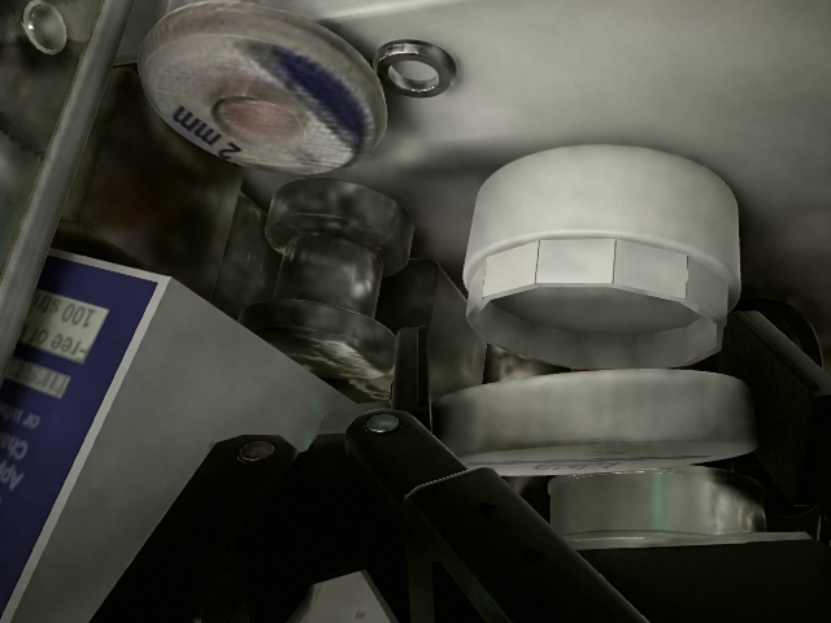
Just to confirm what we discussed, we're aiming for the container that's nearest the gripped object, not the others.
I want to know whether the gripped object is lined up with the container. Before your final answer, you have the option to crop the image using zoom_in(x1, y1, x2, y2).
zoom_in(300, 60, 800, 560)
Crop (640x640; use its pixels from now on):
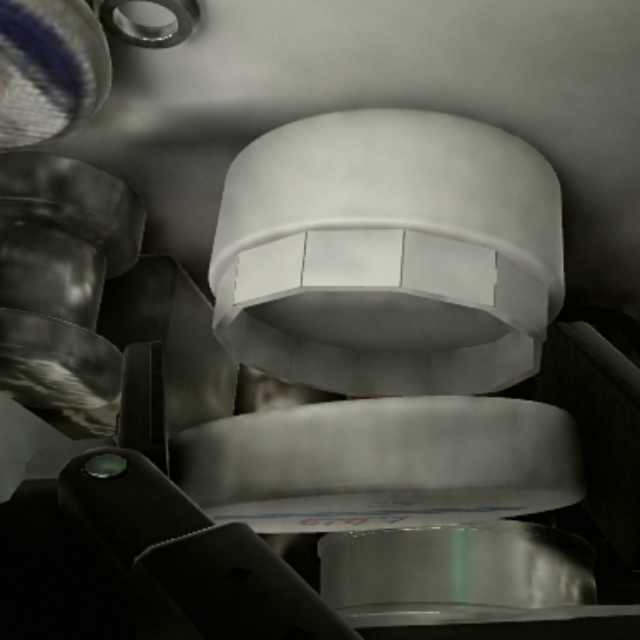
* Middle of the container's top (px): [375, 350]
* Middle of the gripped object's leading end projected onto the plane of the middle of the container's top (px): [367, 327]
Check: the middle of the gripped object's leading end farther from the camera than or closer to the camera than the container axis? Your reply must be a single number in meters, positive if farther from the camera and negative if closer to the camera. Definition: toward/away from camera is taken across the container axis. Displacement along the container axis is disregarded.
-0.011
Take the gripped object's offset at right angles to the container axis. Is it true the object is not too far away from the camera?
Yes
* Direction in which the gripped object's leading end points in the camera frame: [-0.04, -0.96, 0.28]
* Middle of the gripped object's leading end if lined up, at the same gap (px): [367, 453]
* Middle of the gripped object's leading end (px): [359, 436]
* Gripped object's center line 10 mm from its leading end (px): [365, 499]
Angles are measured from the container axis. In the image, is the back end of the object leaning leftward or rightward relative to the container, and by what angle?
Rightward, 10°
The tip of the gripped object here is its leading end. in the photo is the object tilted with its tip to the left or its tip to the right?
left
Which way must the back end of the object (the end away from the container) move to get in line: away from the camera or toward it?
Toward it
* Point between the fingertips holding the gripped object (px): [345, 372]
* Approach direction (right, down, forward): [0.15, -0.93, 0.34]
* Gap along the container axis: 0.019 m
